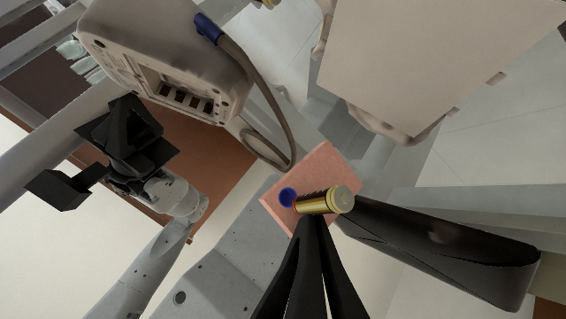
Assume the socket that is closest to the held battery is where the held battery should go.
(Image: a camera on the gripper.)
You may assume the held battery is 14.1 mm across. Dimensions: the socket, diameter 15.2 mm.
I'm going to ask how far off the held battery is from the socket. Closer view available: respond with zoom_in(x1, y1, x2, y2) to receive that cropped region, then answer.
zoom_in(240, 170, 340, 270)
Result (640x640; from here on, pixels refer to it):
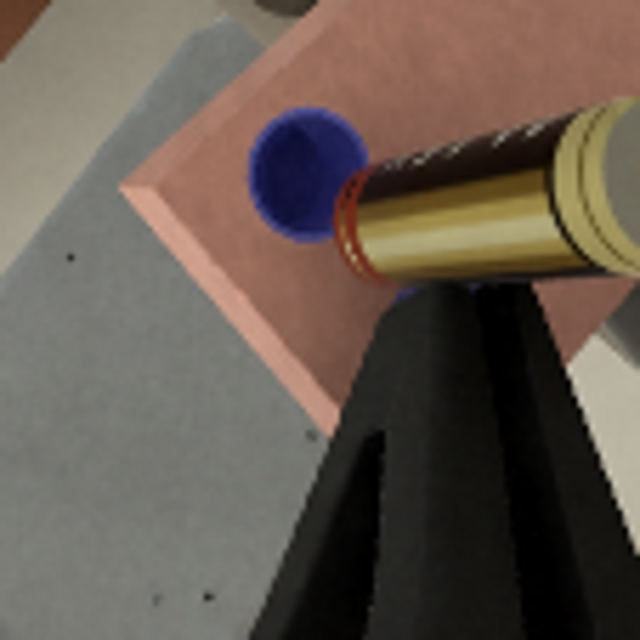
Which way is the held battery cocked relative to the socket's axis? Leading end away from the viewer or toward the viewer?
toward
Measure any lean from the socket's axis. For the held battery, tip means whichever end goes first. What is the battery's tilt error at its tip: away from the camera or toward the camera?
The tip is off by 2.8° toward the camera.
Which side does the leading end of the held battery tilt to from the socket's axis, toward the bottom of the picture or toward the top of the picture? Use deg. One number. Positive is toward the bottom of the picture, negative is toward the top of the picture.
6.7
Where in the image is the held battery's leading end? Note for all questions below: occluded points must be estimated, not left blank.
(386, 225)
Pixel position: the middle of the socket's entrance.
(310, 173)
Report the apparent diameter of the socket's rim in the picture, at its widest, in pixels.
120
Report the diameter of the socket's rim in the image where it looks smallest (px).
109
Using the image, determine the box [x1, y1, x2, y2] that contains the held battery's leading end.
[329, 162, 441, 290]
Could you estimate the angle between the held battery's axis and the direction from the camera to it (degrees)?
27.9
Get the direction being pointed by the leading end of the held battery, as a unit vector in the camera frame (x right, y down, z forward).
[-0.39, 0.28, 0.88]
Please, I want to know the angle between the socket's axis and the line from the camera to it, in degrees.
21.1
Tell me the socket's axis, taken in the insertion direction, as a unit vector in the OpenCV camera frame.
[-0.34, 0.17, 0.93]
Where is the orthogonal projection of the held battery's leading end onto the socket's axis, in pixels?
(380, 175)
